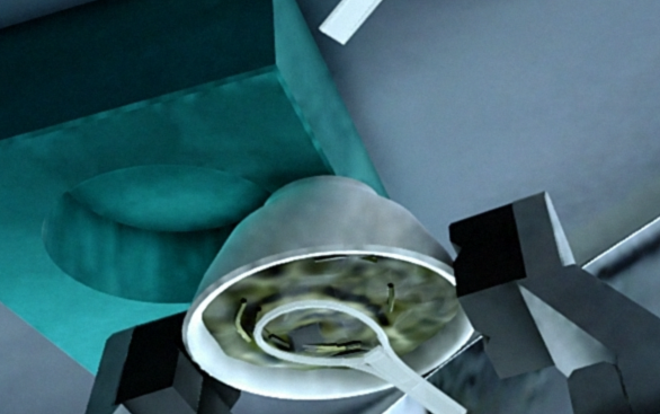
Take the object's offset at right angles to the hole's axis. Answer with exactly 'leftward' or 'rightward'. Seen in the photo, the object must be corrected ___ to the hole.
leftward
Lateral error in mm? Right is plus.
24.6 mm
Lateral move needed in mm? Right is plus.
-24.6 mm
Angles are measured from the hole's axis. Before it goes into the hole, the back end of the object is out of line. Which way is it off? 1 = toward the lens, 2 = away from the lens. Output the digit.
1
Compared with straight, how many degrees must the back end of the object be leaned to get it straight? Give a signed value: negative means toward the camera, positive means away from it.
+2°
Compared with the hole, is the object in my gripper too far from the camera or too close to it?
It's too close to the camera.
